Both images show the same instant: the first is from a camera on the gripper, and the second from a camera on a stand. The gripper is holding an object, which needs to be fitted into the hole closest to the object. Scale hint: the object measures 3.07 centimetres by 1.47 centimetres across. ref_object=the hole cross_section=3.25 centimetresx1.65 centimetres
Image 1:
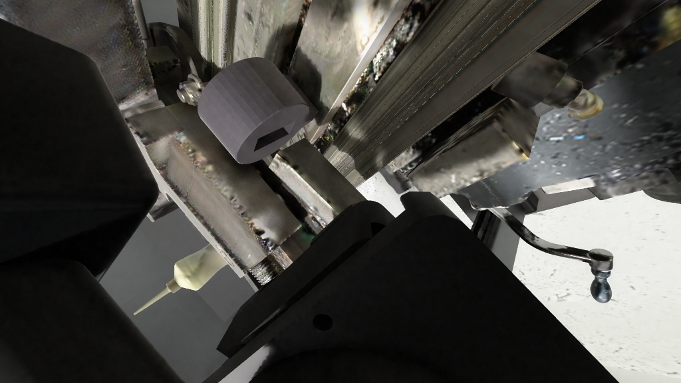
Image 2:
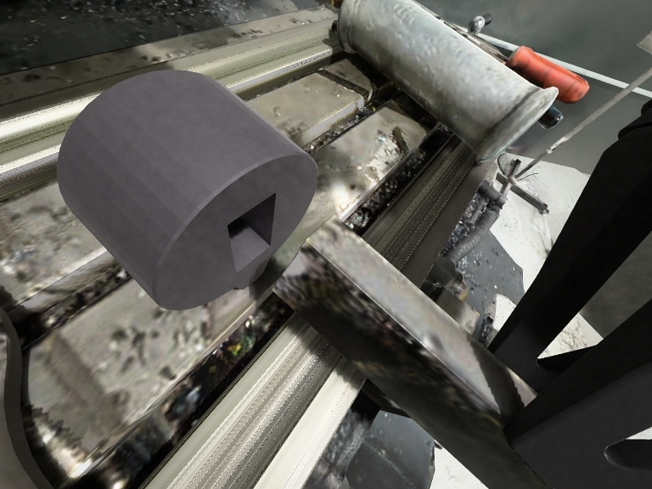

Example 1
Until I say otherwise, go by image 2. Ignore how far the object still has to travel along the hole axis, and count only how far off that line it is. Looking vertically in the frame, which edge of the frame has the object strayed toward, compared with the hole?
The top edge

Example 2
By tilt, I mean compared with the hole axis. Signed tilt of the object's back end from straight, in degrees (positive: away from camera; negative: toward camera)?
+5.7°
